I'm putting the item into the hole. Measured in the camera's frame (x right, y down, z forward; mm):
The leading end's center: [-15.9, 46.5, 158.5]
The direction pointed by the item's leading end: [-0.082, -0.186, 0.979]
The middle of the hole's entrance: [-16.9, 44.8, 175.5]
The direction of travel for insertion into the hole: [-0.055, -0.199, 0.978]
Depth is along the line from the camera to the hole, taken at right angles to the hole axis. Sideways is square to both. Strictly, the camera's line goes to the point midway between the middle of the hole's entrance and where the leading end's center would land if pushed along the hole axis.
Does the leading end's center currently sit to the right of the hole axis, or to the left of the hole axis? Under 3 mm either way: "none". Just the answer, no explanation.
none

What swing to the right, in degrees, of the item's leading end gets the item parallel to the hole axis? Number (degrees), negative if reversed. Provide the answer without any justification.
1

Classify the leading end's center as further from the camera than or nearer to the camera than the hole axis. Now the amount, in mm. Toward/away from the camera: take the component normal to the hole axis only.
Nearer, 1.7 mm

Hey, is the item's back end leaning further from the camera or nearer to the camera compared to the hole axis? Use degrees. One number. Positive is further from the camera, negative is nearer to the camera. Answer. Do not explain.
-1
